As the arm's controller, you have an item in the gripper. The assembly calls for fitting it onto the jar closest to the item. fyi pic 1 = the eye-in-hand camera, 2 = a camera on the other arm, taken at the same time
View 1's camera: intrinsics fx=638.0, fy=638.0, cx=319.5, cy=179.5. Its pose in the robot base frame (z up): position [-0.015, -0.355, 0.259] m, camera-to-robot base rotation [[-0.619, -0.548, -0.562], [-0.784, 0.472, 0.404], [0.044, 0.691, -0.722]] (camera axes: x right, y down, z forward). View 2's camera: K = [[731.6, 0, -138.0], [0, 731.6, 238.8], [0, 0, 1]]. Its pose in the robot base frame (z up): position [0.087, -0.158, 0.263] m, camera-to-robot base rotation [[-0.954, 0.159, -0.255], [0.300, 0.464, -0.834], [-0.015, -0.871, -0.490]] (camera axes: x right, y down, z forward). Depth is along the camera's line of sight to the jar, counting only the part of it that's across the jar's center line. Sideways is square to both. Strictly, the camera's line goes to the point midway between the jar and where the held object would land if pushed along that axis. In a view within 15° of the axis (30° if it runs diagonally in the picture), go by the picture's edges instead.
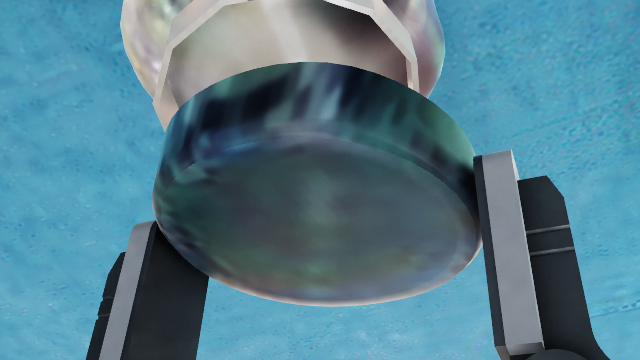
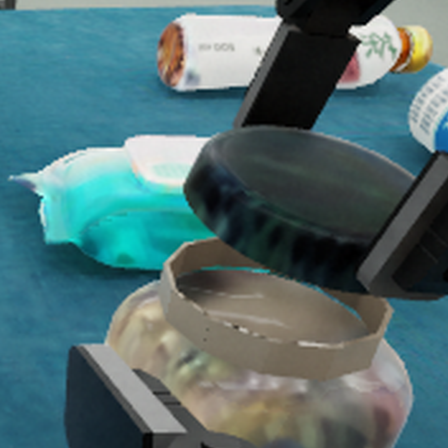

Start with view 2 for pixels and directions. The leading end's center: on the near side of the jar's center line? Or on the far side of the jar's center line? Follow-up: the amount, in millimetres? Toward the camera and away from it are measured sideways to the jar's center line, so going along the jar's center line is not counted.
far side, 7 mm
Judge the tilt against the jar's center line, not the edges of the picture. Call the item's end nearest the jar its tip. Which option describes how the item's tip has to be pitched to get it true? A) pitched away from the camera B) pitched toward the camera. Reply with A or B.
B
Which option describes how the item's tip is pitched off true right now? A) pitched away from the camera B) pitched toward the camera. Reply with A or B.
A
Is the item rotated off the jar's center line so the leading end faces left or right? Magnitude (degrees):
left, 12°
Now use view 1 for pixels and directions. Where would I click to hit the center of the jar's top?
(289, 111)
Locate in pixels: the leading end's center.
(322, 178)
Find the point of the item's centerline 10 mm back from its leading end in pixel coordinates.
(320, 218)
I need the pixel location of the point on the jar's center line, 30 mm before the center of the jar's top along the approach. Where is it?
(291, 205)
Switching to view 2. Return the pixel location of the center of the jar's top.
(272, 285)
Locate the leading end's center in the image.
(299, 219)
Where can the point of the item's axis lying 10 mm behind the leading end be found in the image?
(316, 191)
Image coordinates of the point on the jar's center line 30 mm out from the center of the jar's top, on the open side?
(300, 195)
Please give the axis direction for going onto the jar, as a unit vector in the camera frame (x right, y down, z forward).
[0.01, 0.87, 0.49]
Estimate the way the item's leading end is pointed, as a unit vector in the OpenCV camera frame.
[-0.13, 0.78, 0.61]
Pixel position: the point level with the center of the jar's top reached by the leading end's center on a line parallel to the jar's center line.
(281, 275)
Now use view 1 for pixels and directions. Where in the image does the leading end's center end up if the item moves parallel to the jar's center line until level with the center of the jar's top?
(318, 120)
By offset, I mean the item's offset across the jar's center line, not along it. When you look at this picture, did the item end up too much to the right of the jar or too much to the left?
right
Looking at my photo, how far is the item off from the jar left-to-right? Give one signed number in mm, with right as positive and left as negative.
+7 mm
